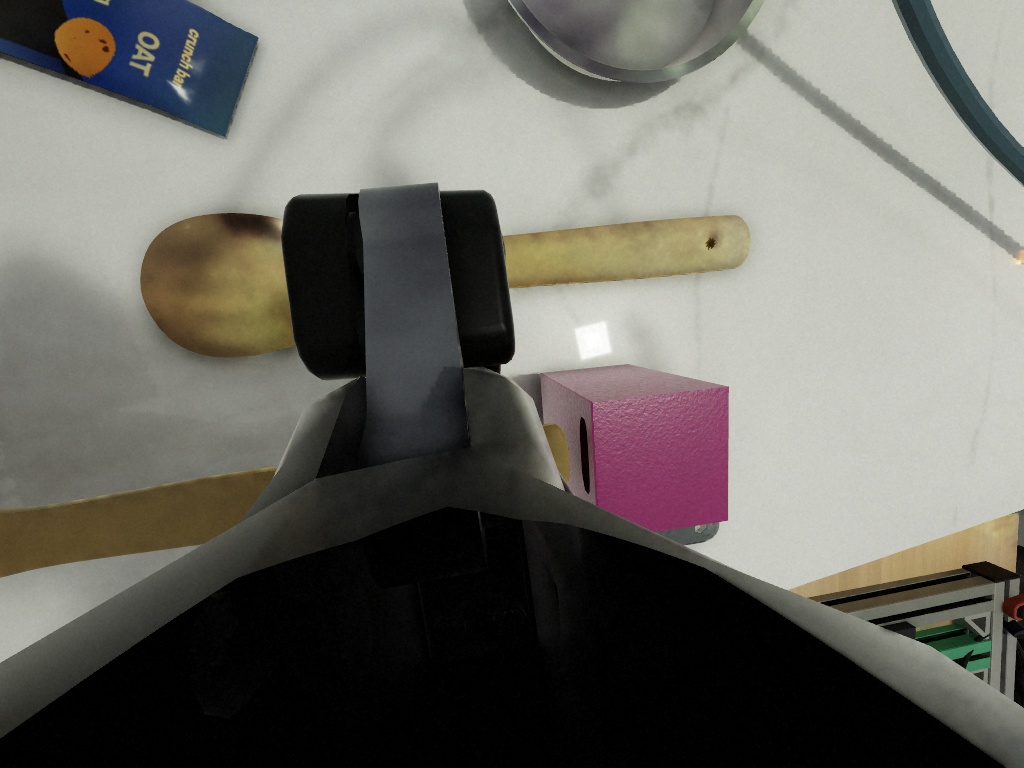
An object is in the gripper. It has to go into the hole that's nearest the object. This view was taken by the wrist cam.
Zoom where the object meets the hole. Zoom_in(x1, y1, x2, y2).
zoom_in(520, 390, 670, 540)
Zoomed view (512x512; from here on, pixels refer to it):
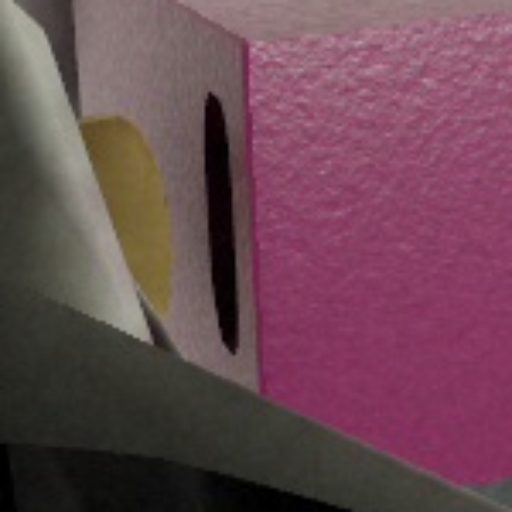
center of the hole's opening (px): (220, 223)
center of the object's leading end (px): (164, 224)

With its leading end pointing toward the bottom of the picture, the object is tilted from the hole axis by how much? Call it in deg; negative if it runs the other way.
-1.3
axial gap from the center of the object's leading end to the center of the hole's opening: 5.0 mm
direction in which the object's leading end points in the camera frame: [0.99, -0.13, 0.09]
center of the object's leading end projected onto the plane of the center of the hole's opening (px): (210, 218)

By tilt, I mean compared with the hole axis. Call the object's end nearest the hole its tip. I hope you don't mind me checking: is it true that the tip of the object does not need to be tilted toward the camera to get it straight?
Yes

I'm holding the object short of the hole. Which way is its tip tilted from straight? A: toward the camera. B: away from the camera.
A
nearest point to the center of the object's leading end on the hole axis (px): (173, 229)
